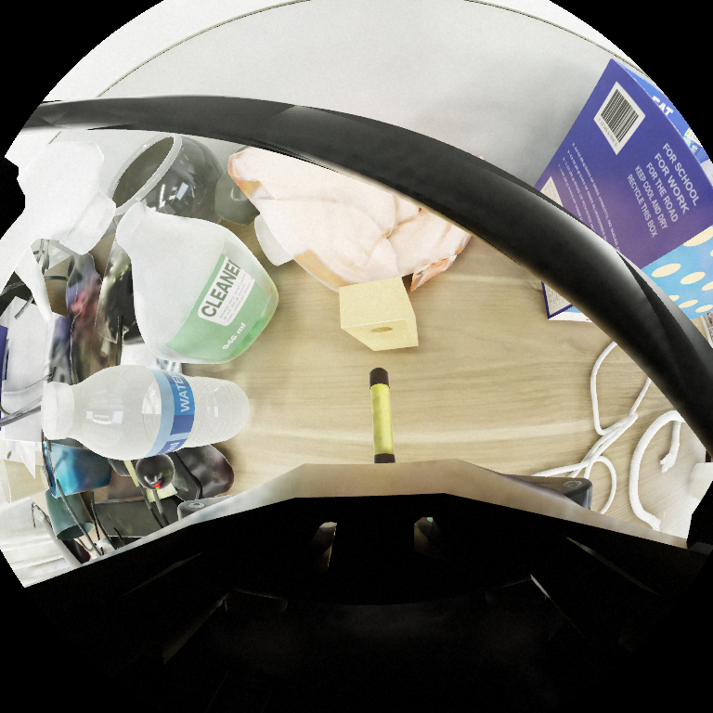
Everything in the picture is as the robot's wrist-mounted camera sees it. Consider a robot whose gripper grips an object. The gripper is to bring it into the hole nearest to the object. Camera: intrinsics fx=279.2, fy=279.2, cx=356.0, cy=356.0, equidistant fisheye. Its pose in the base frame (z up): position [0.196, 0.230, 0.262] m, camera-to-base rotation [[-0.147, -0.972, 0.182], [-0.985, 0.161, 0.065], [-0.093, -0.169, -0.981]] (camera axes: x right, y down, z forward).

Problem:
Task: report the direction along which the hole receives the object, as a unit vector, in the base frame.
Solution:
[1.00, -0.09, 0.00]
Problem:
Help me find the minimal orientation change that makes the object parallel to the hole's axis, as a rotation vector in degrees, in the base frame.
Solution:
[-2, -24, 2]
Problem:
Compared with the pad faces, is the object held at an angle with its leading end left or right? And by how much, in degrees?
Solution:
right, 2 degrees
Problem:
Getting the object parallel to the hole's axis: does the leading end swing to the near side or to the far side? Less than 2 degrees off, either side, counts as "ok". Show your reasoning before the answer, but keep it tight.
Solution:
If it were straight, the object would be seen about 83° from end-on
It's seen about 59° from end-on
Its rear end leans 83 - 59 = 24° to the near side, so its leading end points to the far side
Answer: near side
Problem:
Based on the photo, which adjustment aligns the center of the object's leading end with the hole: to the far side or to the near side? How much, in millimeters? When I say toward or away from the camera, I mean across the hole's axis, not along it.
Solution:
Hard to tell from this view: somewhere between 7.0 mm to the near side and 4.0 mm to the far side. A closer look or another angle would help.
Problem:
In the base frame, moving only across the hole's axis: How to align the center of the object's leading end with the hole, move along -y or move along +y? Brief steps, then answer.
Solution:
Move right ≈ 4.2 mm, along [-0.09, -1.00, 0.00]
Move to the far side ≈ -2.7 mm, along [0.00, 0.00, -1.00]
y: 4.2 × -1.0 + -2.7 × 0.0 = -4.2 mm
Answer: -y
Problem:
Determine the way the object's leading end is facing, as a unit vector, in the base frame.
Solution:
[0.90, -0.12, -0.41]
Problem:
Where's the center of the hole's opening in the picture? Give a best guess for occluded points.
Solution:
(381, 329)
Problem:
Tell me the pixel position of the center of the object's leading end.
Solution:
(378, 370)
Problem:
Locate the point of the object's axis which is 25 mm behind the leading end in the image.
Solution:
(378, 403)
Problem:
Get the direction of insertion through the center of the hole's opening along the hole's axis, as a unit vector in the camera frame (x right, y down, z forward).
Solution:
[-0.06, -0.98, 0.18]
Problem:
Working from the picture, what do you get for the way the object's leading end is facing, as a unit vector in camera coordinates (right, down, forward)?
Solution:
[0.02, -0.83, 0.56]
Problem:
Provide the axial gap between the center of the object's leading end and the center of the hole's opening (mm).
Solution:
27.6 mm
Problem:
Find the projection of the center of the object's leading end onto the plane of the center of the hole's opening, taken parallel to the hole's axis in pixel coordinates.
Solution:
(375, 331)
